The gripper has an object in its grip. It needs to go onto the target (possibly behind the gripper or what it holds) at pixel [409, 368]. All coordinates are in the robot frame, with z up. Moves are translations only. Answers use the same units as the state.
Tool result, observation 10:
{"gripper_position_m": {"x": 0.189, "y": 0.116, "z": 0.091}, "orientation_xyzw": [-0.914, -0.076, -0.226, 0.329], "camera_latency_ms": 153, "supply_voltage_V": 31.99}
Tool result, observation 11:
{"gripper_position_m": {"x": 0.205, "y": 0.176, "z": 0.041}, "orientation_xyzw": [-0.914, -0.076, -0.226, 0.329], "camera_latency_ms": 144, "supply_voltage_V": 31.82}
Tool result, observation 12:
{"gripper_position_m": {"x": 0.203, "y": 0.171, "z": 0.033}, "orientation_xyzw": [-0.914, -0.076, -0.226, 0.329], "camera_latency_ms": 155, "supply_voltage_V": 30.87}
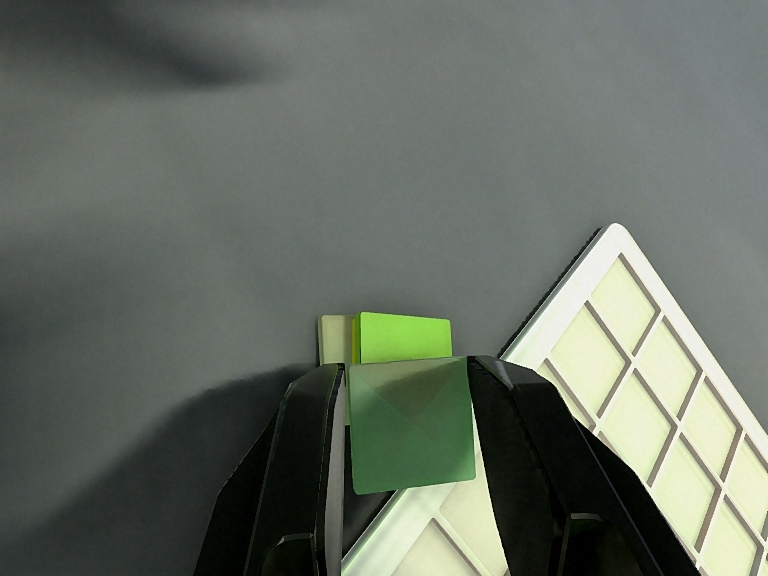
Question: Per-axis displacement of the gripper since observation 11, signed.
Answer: {"x": -0.002, "y": -0.005, "z": -0.008}
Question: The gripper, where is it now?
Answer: {"x": 0.203, "y": 0.171, "z": 0.033}
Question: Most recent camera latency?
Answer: 155 ms
